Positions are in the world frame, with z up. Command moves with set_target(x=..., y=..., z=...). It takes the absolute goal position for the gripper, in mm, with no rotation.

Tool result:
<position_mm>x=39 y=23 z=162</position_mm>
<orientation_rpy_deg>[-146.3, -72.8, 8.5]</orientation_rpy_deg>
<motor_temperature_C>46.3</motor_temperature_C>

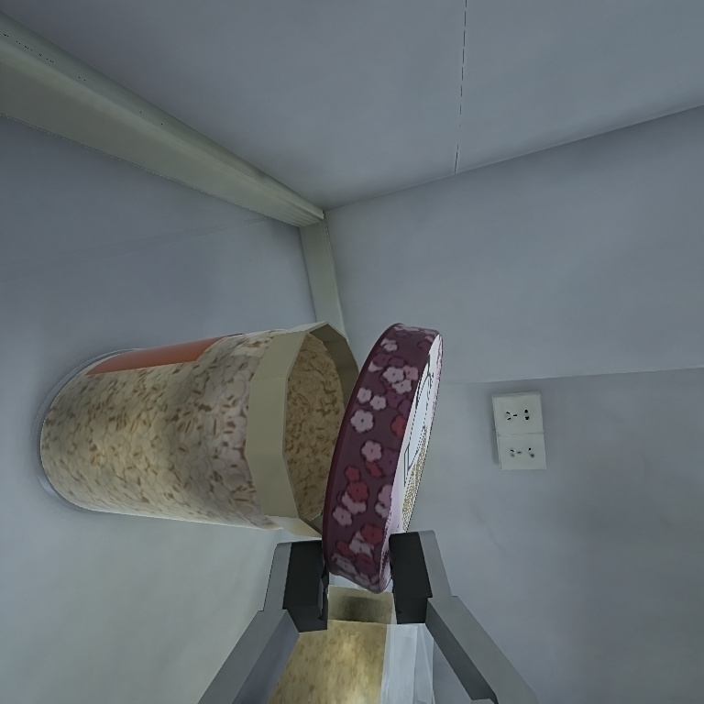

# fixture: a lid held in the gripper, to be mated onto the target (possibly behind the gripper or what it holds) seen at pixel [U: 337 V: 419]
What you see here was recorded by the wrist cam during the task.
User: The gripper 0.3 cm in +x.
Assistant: set_target(x=42, y=23, z=162)
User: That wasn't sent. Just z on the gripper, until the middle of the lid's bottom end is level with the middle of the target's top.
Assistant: set_target(x=39, y=23, z=142)
